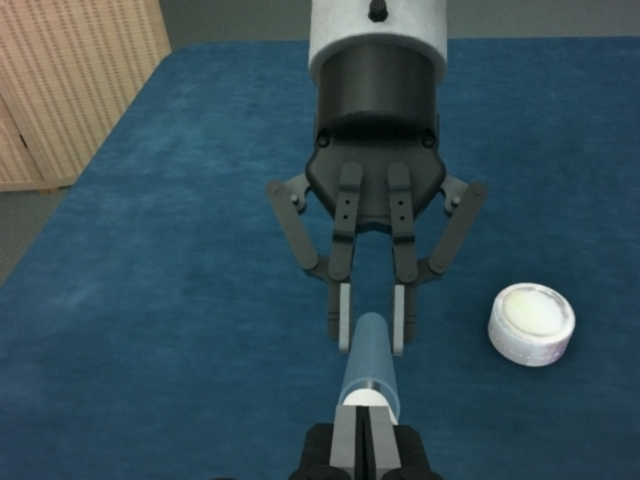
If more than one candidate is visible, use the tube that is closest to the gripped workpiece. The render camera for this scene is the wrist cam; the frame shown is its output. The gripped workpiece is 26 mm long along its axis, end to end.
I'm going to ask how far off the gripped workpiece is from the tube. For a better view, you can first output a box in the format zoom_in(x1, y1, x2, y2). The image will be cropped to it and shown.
zoom_in(310, 330, 430, 450)
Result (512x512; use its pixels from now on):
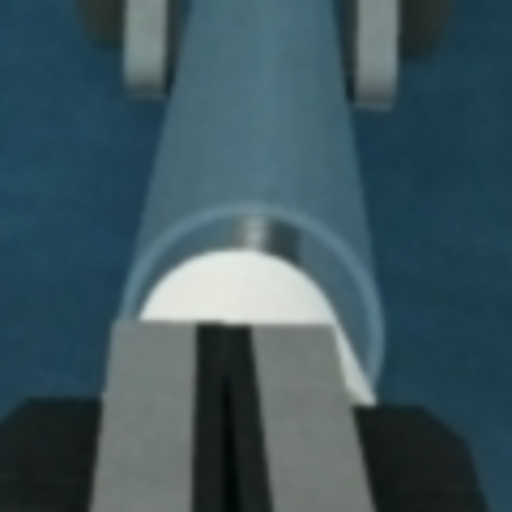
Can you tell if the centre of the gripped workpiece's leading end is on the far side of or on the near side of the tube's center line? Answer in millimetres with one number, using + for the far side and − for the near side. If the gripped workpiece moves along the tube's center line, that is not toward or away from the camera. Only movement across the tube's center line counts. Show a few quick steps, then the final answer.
Leading end at [238, 348], tube at [250, 336]
Gap along the axis ≈ 14.4 mm
Pushed straight in, it lands at [239, 296]
Its miss has a component of 39.1 px to the near side
Scale that way ≈ 12.63 px/mm
Offset = 39.1 / 12.63 = 3.1 mm
Final answer: -3.1
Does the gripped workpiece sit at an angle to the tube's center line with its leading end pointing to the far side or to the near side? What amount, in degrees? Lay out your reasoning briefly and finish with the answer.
If it were straight, the gripped workpiece would be seen about 16° from end-on
It's seen about 21° from end-on
Its rear end leans 21 - 16 = 5° to the far side, so its leading end points to the near side
Final answer: near side, 5°
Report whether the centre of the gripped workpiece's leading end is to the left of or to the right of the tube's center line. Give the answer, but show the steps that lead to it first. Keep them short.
Leading end at [238, 348], tube at [250, 336]
Gap along the axis ≈ 14.4 mm
Pushed straight in, it lands at [239, 296]
Its miss has a component of 12.1 px left
Scale that way ≈ 12.62 px/mm
Offset = 12.1 / 12.62 = 1.0 mm
Final answer: left
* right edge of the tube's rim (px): [369, 342]
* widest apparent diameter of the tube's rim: 239 px
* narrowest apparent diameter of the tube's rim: 230 px
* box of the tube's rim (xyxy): [135, 218, 366, 454]
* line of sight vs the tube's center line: 16°
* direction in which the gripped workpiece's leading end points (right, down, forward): [0.08, -0.07, 0.99]
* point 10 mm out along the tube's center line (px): [250, 373]
